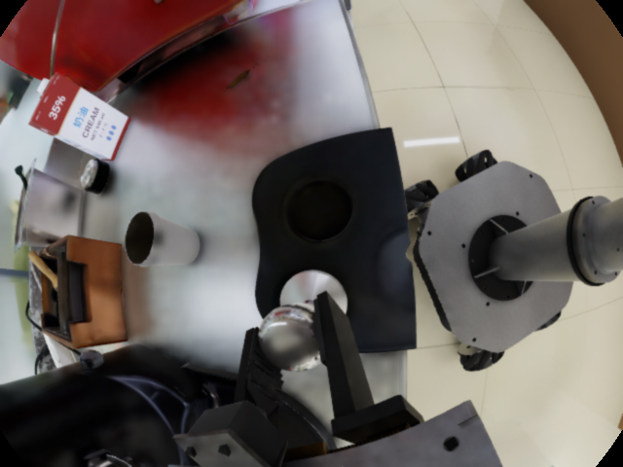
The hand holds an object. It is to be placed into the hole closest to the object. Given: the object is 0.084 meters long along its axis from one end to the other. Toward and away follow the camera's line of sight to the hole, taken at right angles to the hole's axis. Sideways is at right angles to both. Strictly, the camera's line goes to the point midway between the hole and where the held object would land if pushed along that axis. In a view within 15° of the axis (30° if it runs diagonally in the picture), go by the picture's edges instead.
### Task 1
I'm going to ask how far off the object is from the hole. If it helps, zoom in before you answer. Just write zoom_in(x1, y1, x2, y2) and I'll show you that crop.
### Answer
zoom_in(230, 210, 420, 400)
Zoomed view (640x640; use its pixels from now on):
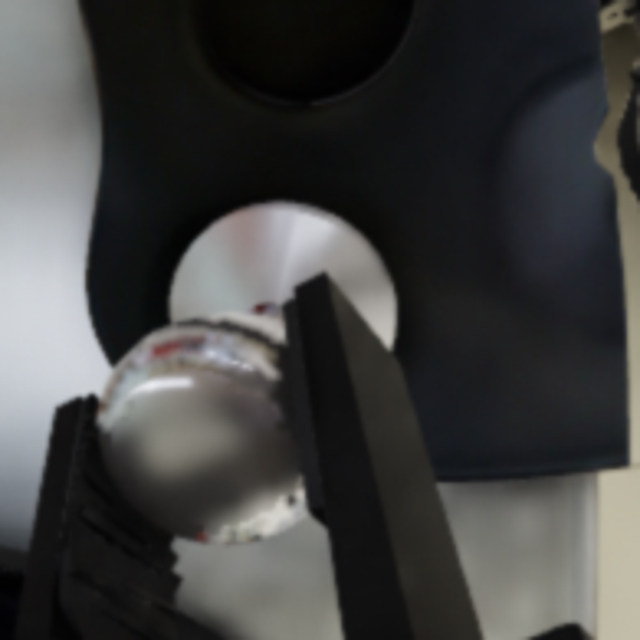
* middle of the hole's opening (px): (257,322)
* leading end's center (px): (283,311)
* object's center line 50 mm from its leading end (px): (243,384)
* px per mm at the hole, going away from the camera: 3.5
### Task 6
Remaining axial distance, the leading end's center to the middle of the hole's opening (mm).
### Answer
Unclear from this far: about 0 to 11 mm. A closer look would help.
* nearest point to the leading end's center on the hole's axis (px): (248,326)
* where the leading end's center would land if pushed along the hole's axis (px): (291,308)
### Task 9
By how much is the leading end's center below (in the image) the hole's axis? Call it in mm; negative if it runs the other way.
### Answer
-0.3
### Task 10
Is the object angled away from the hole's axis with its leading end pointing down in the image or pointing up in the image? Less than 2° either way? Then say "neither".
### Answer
up
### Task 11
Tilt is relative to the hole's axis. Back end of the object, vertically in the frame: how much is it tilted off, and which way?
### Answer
12.7°, down
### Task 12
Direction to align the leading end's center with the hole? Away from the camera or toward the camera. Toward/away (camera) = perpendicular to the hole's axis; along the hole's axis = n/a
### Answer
away
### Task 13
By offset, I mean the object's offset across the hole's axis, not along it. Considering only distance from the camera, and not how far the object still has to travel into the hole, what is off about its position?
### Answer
It is too close to the camera
